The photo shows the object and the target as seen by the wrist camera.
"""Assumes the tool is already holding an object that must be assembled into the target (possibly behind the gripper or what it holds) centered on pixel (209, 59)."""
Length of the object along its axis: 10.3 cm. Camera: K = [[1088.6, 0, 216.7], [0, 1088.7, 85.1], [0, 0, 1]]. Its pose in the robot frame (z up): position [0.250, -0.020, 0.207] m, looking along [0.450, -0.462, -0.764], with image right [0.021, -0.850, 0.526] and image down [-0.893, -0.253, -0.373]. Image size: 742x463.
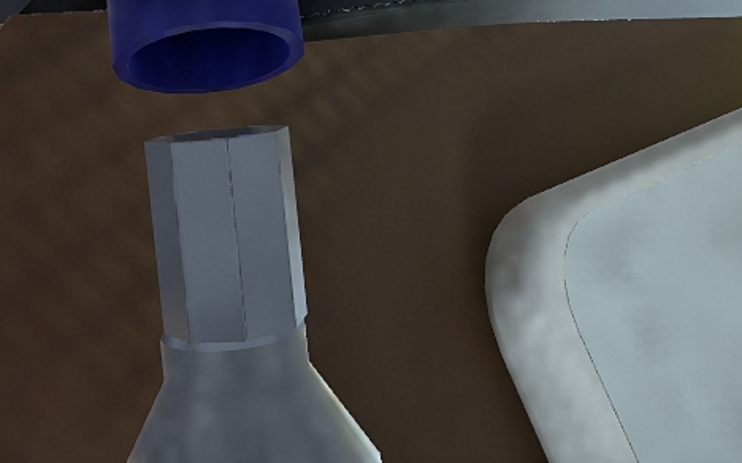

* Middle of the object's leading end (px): (216, 133)
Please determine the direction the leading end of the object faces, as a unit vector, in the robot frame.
[0.87, 0.36, 0.34]
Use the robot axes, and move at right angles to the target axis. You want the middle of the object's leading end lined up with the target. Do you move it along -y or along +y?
+y
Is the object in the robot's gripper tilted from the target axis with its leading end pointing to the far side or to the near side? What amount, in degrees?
22 degrees to the near side
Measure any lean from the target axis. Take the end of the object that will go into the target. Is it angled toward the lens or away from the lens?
Toward the lens
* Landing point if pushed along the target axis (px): (210, 76)
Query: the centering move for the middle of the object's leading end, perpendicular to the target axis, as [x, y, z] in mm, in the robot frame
[-0.6, 2.5, 3.8]
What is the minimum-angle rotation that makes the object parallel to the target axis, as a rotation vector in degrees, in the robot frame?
[-3, 18, -12]
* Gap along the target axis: 6 mm
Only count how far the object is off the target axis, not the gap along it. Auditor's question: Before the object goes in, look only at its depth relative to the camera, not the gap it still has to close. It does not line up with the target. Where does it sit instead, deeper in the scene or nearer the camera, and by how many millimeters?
Deeper in the scene, 5 mm
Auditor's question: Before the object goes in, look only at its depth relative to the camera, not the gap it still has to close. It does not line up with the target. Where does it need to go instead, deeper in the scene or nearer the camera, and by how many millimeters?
Nearer the camera, 5 mm
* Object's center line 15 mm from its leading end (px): (233, 289)
